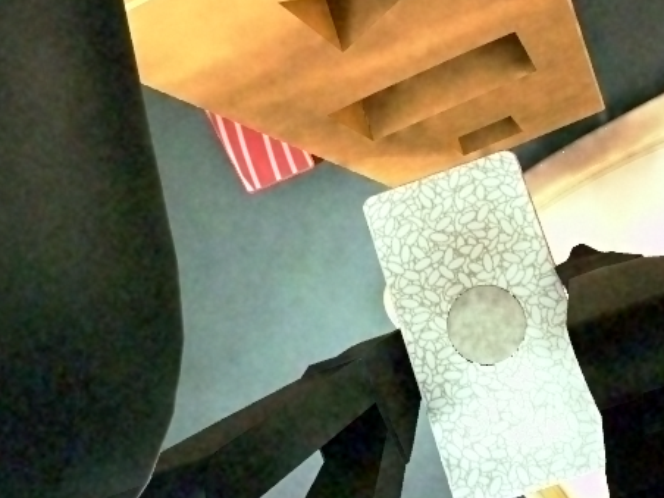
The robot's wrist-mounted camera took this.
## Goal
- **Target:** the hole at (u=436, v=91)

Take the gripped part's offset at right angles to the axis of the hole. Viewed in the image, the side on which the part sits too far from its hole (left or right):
Left

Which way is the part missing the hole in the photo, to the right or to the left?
It's missing it to the left.

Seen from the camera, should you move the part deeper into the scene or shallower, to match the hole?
Shallower

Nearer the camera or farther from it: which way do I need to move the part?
Nearer the camera.

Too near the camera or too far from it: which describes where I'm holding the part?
Too far from it.
